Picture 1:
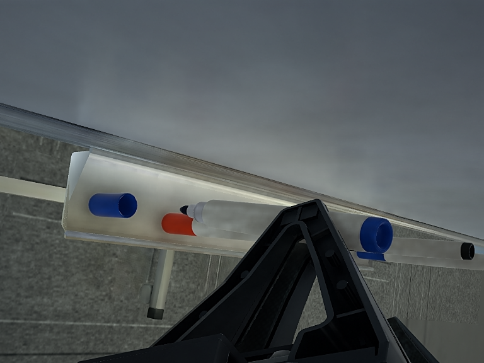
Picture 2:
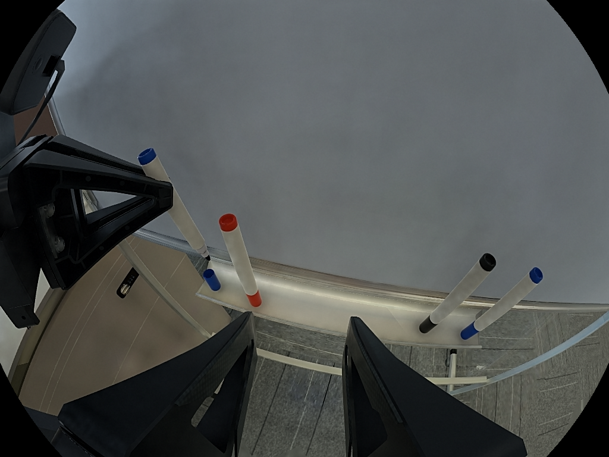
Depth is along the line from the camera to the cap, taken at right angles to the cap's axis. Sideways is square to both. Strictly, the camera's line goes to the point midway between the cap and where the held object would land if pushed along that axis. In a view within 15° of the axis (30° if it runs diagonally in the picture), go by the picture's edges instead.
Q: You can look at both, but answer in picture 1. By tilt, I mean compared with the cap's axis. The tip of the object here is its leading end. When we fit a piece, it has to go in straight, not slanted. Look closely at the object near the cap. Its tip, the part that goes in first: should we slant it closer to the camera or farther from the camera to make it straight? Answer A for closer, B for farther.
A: A
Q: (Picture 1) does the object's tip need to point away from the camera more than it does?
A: no
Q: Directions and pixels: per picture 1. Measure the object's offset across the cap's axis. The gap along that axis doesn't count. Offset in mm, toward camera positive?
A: -9.9 mm
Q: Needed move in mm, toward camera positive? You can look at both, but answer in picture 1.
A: 9.9 mm
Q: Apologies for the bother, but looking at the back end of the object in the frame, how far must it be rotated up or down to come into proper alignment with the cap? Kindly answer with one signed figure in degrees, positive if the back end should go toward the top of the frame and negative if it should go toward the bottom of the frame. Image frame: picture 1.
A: +2°
